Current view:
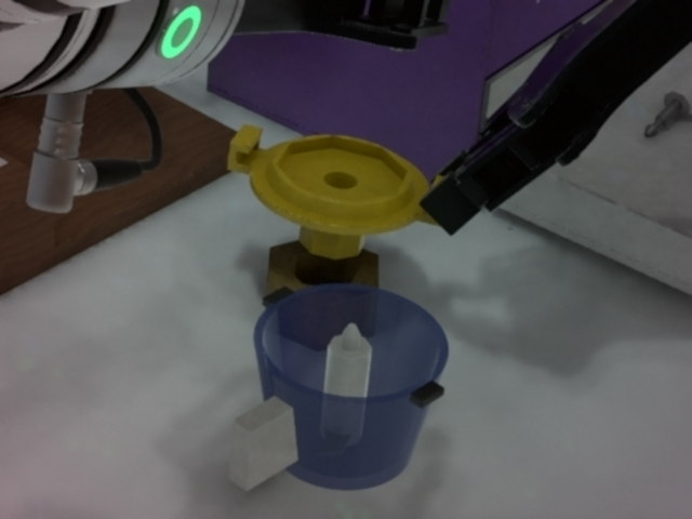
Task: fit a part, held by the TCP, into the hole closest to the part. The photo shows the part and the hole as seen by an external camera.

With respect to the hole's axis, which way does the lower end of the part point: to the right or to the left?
left

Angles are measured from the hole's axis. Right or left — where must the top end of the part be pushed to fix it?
It must be pushed to the left.

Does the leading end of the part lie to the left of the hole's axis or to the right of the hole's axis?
right

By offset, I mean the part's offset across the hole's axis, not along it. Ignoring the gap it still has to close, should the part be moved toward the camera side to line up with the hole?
Yes

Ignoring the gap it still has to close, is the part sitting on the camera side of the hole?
No

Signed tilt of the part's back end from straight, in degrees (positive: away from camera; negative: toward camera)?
+4°

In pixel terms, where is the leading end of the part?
(331, 242)

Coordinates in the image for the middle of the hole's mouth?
(323, 268)

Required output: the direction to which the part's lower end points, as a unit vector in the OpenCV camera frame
[-0.13, 0.85, 0.51]

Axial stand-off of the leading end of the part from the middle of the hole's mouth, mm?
2.9 mm

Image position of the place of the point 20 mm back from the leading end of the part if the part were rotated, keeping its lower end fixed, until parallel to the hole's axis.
(335, 199)

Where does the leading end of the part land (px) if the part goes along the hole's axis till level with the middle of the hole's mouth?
(330, 248)
